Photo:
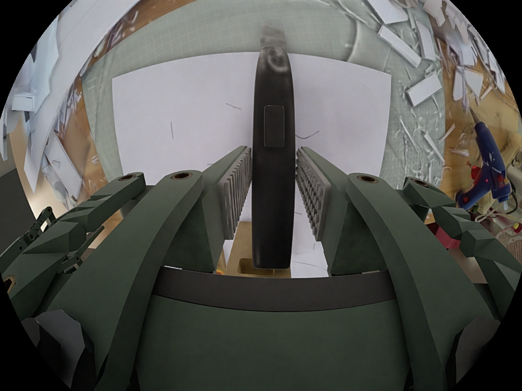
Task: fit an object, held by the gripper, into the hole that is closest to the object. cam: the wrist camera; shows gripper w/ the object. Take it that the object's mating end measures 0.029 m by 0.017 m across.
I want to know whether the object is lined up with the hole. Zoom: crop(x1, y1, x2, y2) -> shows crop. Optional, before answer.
crop(170, 70, 400, 300)
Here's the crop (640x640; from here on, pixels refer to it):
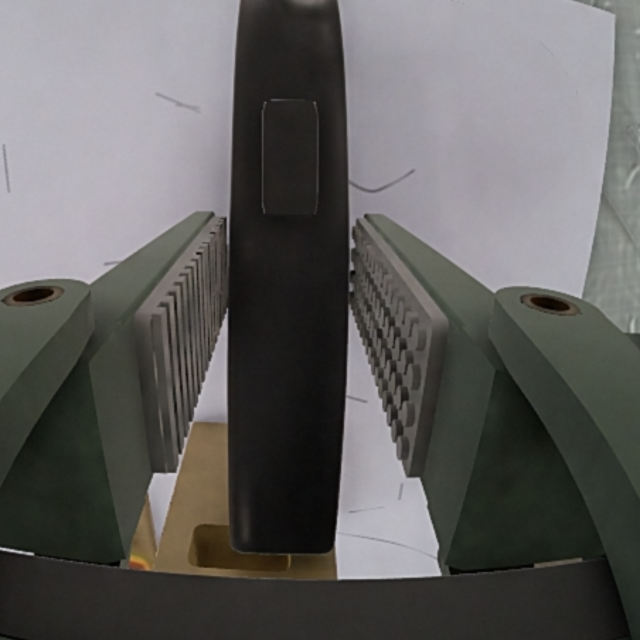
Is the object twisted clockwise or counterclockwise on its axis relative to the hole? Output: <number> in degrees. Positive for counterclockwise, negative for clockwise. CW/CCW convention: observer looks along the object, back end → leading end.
0
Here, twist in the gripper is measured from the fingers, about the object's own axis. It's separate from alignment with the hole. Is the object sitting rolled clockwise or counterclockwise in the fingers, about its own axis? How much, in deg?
0°
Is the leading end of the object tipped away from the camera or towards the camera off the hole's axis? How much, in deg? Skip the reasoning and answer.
towards, 12°
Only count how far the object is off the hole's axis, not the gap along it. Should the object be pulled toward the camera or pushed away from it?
pushed
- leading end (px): (282, 539)
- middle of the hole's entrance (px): (240, 547)
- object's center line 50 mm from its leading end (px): (286, 371)
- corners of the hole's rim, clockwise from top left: (194, 523), (290, 528), (290, 572), (185, 566)
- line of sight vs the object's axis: 55°
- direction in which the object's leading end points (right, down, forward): [0.00, 0.97, 0.25]
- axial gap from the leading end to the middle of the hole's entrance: 6.0 mm
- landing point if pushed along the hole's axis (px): (281, 553)
